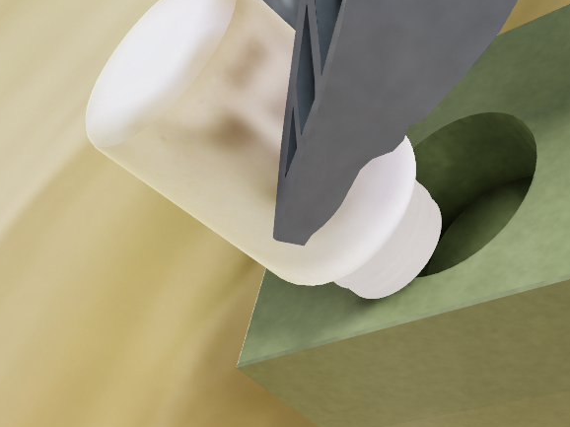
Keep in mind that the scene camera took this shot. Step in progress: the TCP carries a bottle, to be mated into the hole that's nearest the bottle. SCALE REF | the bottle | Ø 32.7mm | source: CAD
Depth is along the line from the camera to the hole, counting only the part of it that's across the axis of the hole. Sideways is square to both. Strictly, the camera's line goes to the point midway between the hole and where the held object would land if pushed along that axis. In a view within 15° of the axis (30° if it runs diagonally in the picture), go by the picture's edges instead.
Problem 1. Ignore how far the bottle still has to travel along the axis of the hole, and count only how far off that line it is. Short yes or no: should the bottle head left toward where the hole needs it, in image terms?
No
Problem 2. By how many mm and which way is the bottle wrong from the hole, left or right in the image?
14 mm left
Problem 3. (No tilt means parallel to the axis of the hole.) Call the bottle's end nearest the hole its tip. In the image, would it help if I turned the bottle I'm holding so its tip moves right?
No
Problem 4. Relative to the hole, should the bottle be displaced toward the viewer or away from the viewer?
Away from the viewer
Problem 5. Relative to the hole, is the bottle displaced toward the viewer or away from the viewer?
Toward the viewer
